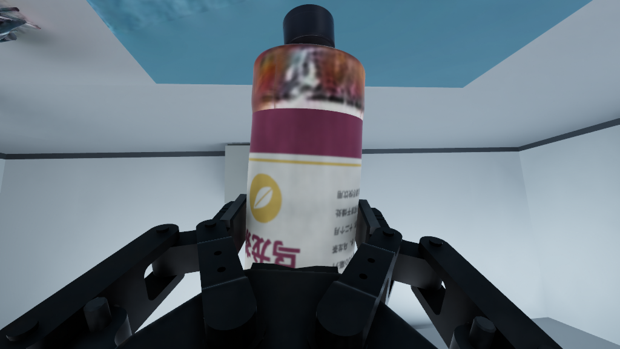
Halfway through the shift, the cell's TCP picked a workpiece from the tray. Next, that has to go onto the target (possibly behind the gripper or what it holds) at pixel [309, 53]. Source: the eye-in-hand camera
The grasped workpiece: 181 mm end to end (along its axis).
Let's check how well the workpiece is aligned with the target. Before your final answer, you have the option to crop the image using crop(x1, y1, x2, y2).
crop(130, 0, 460, 330)
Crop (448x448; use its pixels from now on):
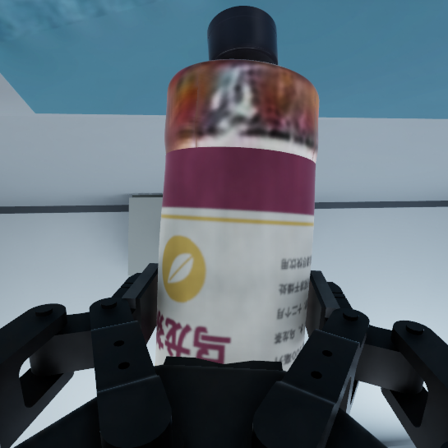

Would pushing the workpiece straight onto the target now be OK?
Not yet. Swing the workpiece's tail end 5.8° right and 12.1° toward the camera, pivoting on its leading end. Shift the workpiece 0.30 cm away from the camera. Then slide it straight on.

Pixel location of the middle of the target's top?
[243, 72]

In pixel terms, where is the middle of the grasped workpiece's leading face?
[243, 89]

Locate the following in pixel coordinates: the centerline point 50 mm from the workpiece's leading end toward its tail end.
[237, 207]

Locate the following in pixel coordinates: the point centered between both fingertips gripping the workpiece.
[234, 286]

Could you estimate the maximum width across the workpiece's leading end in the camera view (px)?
140 px

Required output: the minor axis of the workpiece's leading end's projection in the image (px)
56 px

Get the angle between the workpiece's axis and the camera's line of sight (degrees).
69.2°

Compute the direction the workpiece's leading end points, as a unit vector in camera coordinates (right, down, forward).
[0.06, -1.00, -0.06]

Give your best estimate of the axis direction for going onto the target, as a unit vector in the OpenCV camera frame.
[-0.04, -0.99, 0.16]

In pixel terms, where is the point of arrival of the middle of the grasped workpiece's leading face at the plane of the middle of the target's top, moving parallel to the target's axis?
[242, 67]
